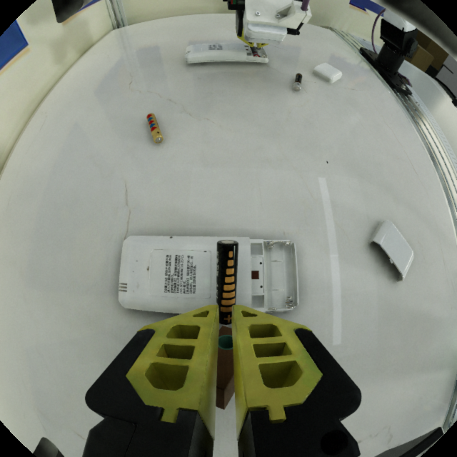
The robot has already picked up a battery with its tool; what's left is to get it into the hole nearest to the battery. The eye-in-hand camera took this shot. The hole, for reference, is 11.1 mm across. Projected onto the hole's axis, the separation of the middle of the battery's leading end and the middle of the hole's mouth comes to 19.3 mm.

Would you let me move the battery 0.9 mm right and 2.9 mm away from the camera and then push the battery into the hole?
No. Tilt the battery's rear end 4° towards the camera, pivoting on its leading end. Then make that move, and slide it straight in.
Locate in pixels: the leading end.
(225, 321)
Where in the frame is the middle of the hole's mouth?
(226, 342)
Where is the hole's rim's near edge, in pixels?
(226, 348)
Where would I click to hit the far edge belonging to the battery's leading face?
(225, 316)
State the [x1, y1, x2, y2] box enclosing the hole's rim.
[217, 336, 236, 348]
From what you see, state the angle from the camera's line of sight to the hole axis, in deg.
44°
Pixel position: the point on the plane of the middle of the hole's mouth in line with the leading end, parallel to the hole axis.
(225, 345)
